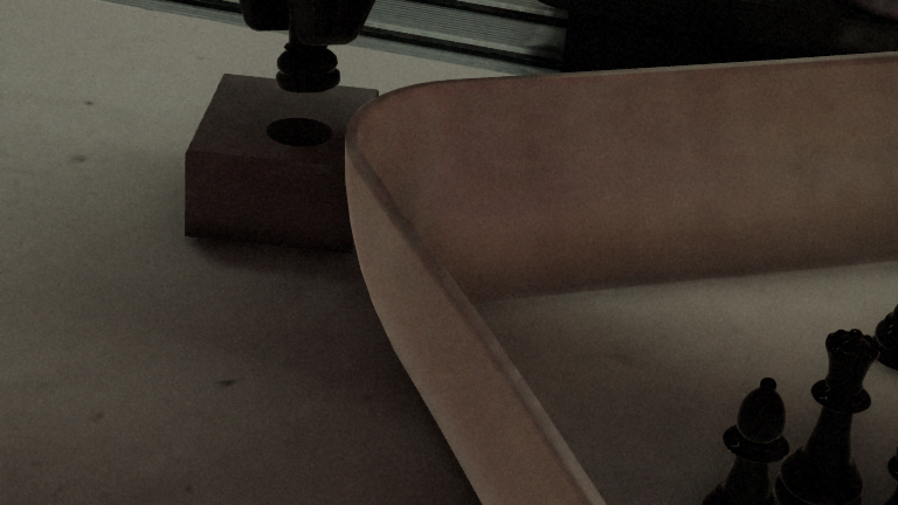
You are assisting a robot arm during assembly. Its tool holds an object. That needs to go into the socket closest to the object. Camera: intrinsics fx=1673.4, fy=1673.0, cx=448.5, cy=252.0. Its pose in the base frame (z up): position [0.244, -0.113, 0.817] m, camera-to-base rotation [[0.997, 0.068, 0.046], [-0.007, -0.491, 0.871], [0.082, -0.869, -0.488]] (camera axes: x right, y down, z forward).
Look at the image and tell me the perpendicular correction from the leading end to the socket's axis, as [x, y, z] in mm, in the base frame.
[-1.3, -1.6, 0.0]
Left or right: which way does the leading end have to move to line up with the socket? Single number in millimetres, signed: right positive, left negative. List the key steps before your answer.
Leading end at [308, 83], socket at [299, 131]
Gap along the axis ≈ 9.9 mm
Pushed straight in, it lands at [306, 129]
Its miss has a component of 6.7 px right
Scale that way ≈ 5.0 px/mm
Offset = 6.7 / 5.0 = 1.3 mm
Answer: -1.3
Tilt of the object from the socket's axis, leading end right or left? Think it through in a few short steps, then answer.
Leading end at [308, 83]
10 mm back along its center line: [305, 35]
If it were straight, that would be at [310, 37]
The difference has a component of 5.0 px left
At about 5.13 px/mm, that's 5.0 / 5.13 = 1.0 mm
Its upper end leans asin(1.0 / 10) = 6° that way, so its leading end points right
Answer: right
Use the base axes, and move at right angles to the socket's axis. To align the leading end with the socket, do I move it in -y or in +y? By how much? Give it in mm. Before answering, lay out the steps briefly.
Move right ≈ -1.3 mm, along [1.00, 0.05, 0.00]
Move away from the camera ≈ -1.5 mm, along [-0.05, 1.00, 0.00]
y: -1.3 × 0.05 + -1.5 × 1.0 = -1.6 mm
Answer: -y, 1.6 mm
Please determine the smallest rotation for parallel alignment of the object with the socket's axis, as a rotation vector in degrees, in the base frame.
[5, 6, 0]
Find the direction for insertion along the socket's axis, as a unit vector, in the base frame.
[0.00, 0.00, -1.00]
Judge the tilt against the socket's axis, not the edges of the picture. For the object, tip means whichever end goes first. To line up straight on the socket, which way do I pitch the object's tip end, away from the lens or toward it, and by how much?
Away from the lens, 5°
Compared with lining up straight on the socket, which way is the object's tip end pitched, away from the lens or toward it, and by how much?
Toward the lens, 5°
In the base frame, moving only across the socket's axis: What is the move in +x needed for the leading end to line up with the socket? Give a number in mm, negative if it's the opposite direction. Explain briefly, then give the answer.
Move right ≈ -1.3 mm, along [1.00, 0.05, 0.00]
Move away from the camera ≈ -1.5 mm, along [-0.05, 1.00, 0.00]
x: -1.3 × 1.0 + -1.5 × -0.05 = -1.2 mm
Answer: -1.2
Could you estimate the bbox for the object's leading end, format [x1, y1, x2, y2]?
[276, 73, 340, 94]
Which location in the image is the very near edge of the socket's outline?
[298, 146]
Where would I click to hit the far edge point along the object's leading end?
[309, 73]
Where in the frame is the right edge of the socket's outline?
[333, 133]
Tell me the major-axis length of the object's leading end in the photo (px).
64 px
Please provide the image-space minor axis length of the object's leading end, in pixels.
20 px
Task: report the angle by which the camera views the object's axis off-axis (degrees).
72 deg
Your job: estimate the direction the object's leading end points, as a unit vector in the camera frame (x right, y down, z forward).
[0.02, 0.91, 0.41]
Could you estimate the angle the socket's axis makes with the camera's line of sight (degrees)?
65 deg
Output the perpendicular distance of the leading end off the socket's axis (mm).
2.0 mm
